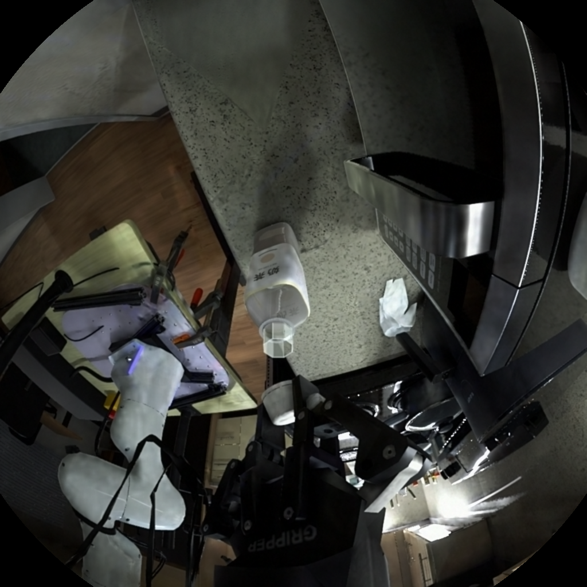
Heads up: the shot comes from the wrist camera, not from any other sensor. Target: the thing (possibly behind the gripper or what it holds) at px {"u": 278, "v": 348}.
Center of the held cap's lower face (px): (280, 390)
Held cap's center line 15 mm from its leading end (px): (288, 407)
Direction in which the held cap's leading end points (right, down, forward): [-0.40, -0.60, 0.69]
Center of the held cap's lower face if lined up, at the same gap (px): (279, 386)
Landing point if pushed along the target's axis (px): (279, 353)
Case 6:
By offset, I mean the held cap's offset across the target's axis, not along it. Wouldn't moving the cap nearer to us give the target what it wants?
Yes
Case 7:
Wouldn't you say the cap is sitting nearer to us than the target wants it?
No
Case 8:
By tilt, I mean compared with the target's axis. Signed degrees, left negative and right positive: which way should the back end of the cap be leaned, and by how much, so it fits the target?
-20.1°
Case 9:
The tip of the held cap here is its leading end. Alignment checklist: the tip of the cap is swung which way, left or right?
left
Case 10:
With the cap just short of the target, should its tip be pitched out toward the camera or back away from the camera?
Back away from the camera
